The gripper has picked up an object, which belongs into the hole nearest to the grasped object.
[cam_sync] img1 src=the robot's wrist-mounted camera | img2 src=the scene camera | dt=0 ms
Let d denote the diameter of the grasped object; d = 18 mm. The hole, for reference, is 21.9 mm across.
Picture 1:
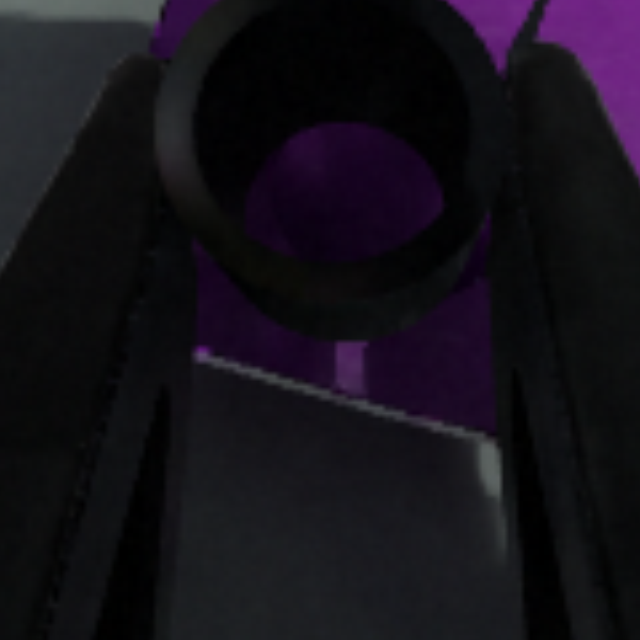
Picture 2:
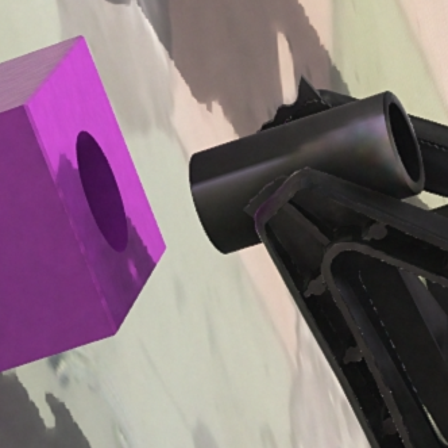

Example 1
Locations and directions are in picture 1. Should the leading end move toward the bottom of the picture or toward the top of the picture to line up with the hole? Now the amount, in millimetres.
6 mm up
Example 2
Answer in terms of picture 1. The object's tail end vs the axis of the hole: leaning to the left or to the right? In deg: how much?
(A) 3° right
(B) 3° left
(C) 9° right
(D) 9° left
B
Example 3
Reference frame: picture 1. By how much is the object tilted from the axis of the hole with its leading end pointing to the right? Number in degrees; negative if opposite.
3
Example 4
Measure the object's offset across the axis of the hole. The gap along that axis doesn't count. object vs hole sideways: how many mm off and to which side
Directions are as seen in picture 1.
5 mm, left
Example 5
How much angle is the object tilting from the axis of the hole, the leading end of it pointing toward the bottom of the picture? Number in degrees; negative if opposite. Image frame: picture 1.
1
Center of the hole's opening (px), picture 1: [402, 172]
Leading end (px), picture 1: [345, 218]
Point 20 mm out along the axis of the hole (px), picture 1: [420, 131]
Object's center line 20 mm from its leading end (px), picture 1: [338, 174]
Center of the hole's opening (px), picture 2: [102, 191]
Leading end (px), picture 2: [209, 203]
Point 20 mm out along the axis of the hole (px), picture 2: [209, 155]
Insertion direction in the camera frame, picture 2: [-0.91, 0.30, 0.28]
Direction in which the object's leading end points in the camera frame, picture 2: [-0.90, 0.29, 0.33]
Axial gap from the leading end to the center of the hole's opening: 18 mm
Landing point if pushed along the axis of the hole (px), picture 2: [114, 235]
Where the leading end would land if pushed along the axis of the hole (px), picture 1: [338, 243]
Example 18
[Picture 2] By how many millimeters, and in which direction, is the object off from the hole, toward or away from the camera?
2 mm toward the camera
